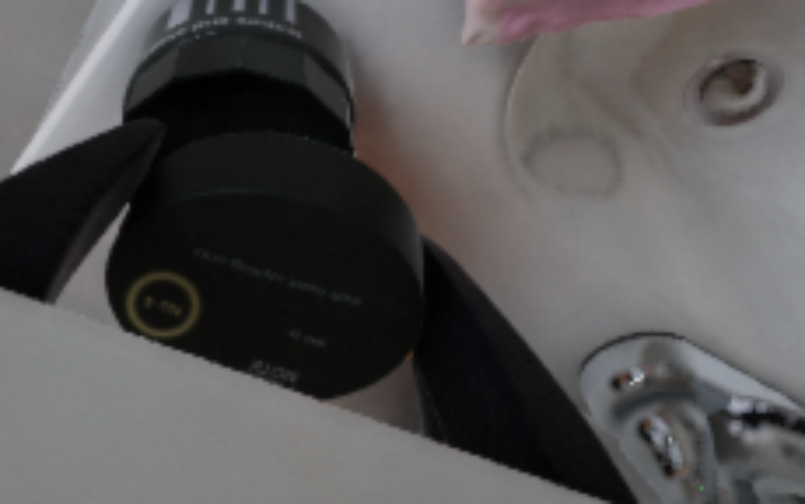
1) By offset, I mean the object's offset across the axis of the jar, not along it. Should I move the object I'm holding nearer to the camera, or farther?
I should move it nearer.

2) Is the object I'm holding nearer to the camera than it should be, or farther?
It's farther than it should be.

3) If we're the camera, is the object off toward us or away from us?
away from us

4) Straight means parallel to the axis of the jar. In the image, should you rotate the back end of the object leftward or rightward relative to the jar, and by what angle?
Rightward, 6.6°

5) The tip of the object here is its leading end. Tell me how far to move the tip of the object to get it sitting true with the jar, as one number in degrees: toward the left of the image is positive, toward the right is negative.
6.6°

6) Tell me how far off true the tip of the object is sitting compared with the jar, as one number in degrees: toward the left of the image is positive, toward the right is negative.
-6.6°

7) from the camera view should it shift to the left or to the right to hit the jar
to the left

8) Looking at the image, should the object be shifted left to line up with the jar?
Yes
